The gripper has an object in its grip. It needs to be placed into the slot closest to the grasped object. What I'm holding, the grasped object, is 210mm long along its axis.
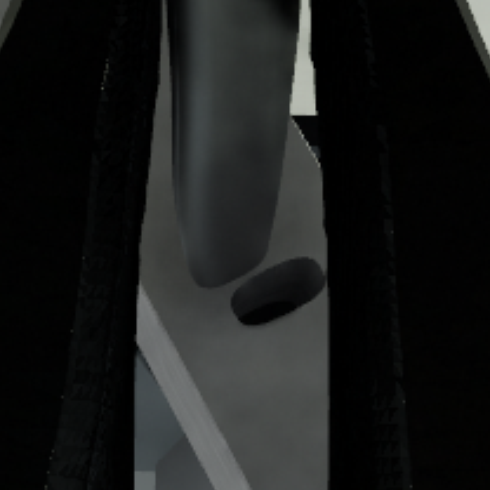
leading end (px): (227, 263)
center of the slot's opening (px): (278, 290)
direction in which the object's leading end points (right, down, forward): [0.09, 0.33, 0.94]
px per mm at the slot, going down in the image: 8.0
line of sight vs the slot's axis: 14 degrees
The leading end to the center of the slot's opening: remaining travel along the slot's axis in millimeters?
Hard to tell when looking along the axis: roughly 0 to 13 mm. A side view would settle it.
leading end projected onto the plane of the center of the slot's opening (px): (225, 272)
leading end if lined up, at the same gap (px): (281, 282)
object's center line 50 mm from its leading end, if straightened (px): (264, 140)
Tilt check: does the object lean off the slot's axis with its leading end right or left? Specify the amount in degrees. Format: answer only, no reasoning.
right, 4 degrees
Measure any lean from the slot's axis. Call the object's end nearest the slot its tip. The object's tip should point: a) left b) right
a
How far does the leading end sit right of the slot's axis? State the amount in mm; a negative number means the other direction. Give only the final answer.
-6.4
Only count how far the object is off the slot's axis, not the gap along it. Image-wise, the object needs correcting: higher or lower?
Lower
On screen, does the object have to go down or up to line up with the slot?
Down
